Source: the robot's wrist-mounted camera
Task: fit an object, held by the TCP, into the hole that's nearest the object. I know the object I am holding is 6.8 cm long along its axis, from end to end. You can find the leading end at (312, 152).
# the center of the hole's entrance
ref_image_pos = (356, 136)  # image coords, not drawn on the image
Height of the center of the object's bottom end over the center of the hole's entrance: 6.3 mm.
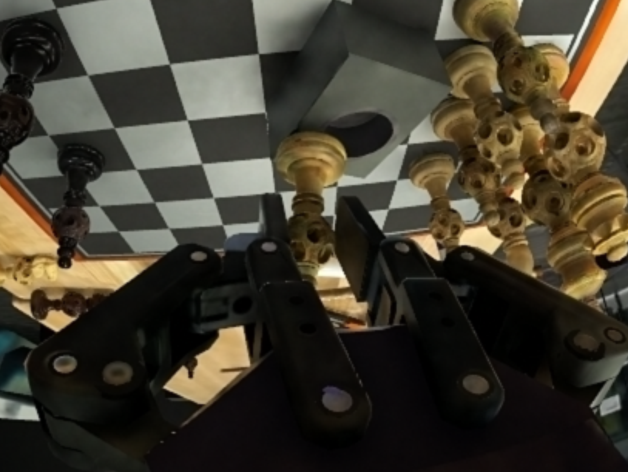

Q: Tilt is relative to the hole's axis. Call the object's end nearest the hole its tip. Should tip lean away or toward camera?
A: toward
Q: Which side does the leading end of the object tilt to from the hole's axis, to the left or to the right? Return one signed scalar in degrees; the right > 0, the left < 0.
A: 9
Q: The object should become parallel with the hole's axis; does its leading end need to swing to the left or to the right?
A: left
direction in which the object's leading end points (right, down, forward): [0.14, -0.77, 0.63]
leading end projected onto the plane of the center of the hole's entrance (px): (310, 139)
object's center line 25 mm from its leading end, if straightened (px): (319, 205)
